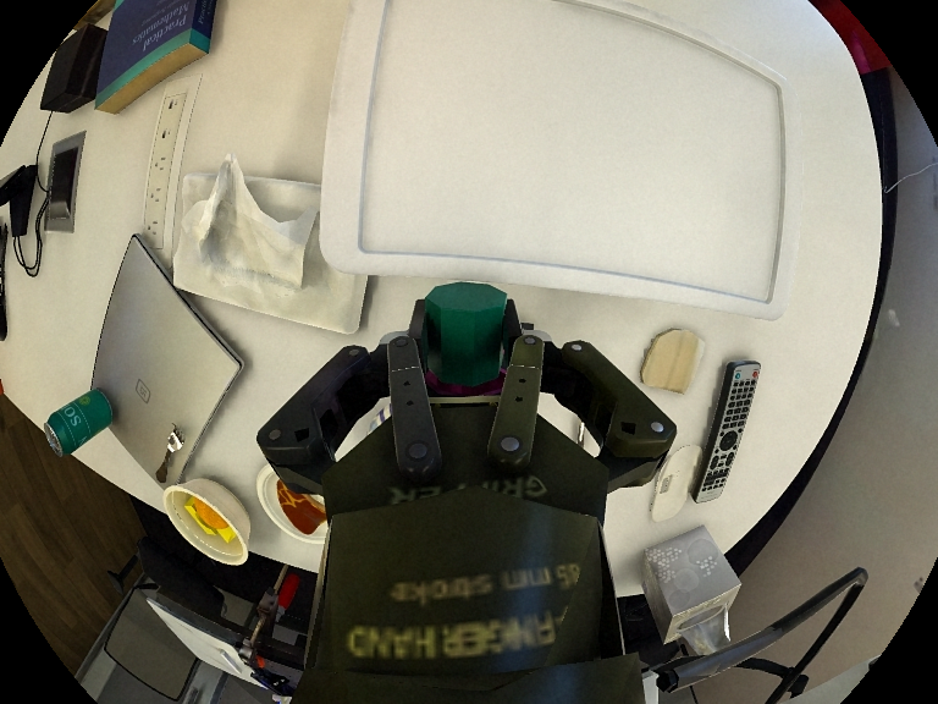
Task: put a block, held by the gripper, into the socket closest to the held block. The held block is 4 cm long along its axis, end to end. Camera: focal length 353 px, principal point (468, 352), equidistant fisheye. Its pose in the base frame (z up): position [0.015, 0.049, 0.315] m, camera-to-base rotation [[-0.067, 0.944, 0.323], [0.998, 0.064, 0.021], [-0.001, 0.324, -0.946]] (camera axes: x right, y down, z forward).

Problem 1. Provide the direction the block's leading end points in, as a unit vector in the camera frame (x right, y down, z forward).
[-0.02, 0.86, 0.51]
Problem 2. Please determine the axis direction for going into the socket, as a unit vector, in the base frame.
[1.00, 0.05, 0.00]
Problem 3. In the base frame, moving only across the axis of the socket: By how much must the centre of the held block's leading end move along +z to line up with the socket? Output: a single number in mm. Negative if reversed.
-2
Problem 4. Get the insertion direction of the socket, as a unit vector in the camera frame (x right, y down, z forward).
[-0.02, 0.95, 0.32]
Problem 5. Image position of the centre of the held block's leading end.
(465, 365)
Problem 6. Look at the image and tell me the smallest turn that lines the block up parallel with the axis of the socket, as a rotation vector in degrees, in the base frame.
[1, -12, 0]
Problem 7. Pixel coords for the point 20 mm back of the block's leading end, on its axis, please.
(466, 331)
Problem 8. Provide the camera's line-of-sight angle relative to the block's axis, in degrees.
57.4
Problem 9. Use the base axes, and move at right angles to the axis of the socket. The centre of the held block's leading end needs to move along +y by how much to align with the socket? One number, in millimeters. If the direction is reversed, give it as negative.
2
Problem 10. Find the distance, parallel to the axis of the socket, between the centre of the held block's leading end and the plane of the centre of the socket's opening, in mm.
8 mm
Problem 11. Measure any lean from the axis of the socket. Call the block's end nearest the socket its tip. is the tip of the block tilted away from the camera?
yes
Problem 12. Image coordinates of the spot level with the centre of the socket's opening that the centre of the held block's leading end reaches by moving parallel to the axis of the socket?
(465, 378)
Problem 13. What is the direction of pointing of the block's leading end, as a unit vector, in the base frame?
[0.98, 0.04, -0.20]
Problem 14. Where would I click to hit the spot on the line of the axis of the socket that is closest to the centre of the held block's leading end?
(469, 364)
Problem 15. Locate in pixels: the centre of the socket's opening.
(468, 377)
